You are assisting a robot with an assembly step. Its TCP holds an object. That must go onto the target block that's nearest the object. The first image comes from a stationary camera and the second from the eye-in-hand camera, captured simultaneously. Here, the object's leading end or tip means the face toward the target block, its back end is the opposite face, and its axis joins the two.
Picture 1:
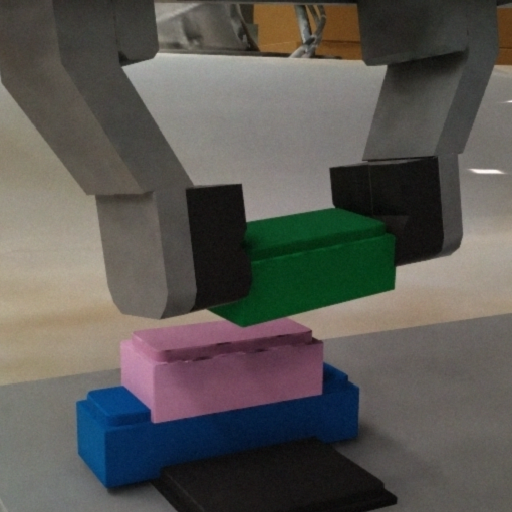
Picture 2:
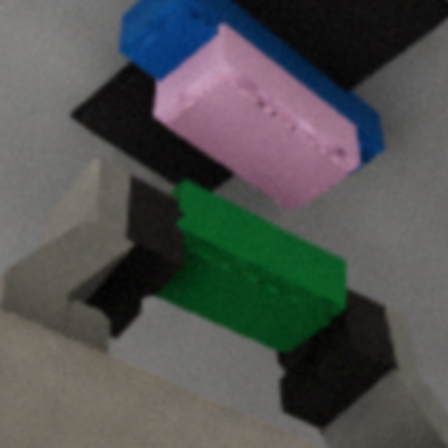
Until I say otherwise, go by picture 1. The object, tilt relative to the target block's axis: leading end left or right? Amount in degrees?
0.5 degrees left
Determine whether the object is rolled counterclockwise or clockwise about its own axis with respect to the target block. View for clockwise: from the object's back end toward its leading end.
counterclockwise
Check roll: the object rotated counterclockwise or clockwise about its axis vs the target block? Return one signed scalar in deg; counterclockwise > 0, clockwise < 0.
10.1
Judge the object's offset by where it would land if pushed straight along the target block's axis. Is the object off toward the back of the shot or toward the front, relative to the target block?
Toward the front
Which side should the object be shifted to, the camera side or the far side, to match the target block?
The far side, 7.5 mm.
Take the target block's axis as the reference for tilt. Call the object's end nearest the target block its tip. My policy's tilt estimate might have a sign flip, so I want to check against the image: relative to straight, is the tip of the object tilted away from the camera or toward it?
The tip is tilted away from the camera.
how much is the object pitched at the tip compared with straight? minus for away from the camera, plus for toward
-5.9°
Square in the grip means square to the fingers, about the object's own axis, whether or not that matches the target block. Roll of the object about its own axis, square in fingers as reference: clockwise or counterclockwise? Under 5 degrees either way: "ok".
ok
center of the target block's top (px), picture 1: (223, 331)
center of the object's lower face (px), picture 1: (293, 293)
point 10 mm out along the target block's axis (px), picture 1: (223, 275)
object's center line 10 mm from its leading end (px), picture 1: (294, 235)
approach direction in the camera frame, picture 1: [-0.02, 0.97, 0.22]
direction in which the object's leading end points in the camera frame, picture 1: [-0.04, 0.95, 0.32]
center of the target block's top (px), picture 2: (261, 150)
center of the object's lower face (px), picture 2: (240, 245)
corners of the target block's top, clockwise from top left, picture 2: (161, 125), (224, 75), (354, 173), (292, 214)
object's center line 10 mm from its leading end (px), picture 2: (235, 295)
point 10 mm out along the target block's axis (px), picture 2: (262, 194)
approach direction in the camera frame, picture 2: [-0.05, -0.70, 0.71]
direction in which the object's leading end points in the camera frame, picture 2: [0.05, -0.73, 0.69]
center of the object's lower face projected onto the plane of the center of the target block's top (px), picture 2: (240, 208)
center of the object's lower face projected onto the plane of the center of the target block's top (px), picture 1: (292, 343)
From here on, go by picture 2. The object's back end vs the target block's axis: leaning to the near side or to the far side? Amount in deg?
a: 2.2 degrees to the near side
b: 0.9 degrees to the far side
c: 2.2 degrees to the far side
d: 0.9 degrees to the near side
c
